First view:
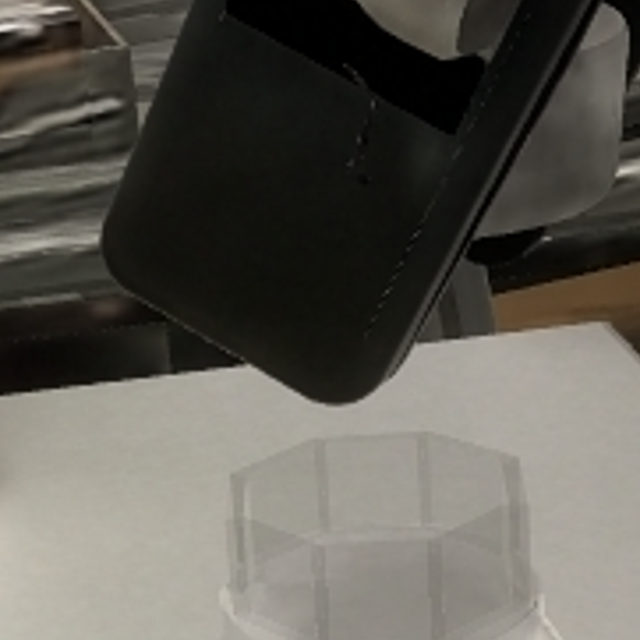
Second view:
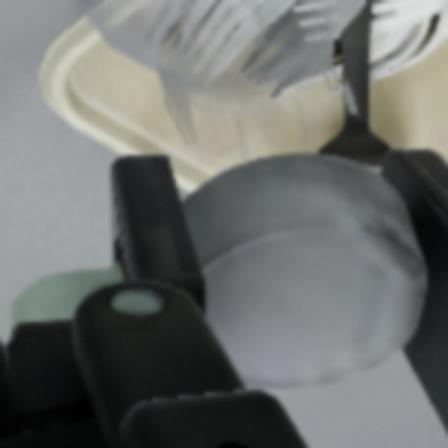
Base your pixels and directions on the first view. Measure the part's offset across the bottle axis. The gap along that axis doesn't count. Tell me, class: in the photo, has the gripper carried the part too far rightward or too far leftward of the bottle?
It has carried it too far rightward.
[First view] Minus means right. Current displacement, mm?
-3.2 mm
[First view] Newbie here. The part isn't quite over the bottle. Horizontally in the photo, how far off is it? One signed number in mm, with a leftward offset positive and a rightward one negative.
-3.2 mm
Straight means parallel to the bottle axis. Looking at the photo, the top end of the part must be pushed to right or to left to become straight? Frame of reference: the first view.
left
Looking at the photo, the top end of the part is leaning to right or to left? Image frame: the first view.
right
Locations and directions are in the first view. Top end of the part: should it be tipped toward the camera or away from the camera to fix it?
away
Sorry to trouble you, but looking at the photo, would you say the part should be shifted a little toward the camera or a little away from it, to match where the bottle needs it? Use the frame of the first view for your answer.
away
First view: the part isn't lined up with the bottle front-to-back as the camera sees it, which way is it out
forward, toward the camera
